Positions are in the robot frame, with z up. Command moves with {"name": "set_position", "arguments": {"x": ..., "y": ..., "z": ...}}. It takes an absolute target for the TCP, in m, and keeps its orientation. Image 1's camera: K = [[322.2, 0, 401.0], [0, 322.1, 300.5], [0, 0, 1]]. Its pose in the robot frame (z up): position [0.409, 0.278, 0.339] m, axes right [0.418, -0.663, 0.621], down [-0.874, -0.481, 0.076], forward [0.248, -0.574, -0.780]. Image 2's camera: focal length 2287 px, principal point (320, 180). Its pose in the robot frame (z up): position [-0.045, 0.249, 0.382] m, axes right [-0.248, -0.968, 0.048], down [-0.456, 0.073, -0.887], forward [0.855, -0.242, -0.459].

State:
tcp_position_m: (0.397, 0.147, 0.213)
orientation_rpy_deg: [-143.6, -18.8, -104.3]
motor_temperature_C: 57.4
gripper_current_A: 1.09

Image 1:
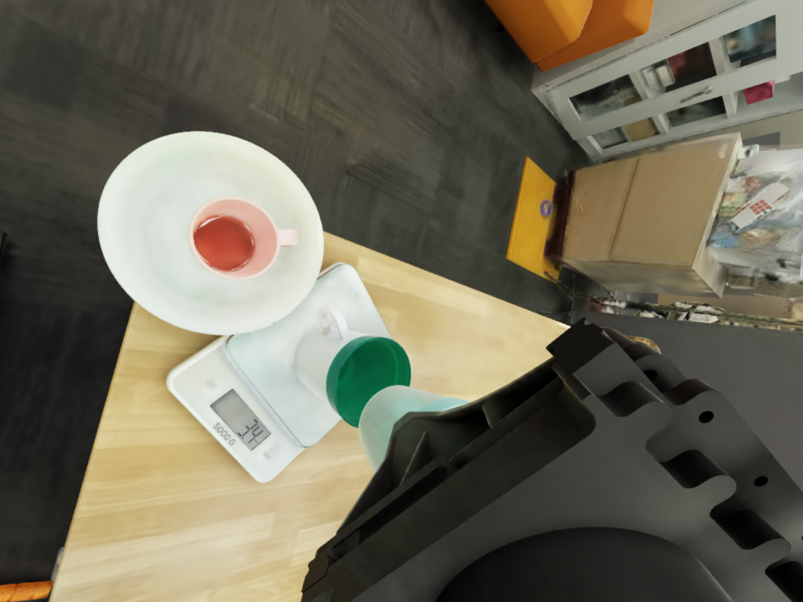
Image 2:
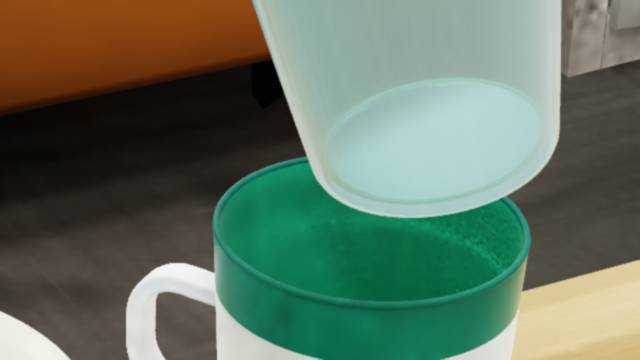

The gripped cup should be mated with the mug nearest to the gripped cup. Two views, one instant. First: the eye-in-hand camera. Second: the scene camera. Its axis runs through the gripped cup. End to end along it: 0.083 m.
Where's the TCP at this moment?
(0.397, 0.147, 0.213)

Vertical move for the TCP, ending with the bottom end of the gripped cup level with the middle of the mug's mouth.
{"name": "set_position", "arguments": {"x": 0.397, "y": 0.147, "z": 0.184}}

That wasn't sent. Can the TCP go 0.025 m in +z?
{"name": "set_position", "arguments": {"x": 0.397, "y": 0.147, "z": 0.238}}
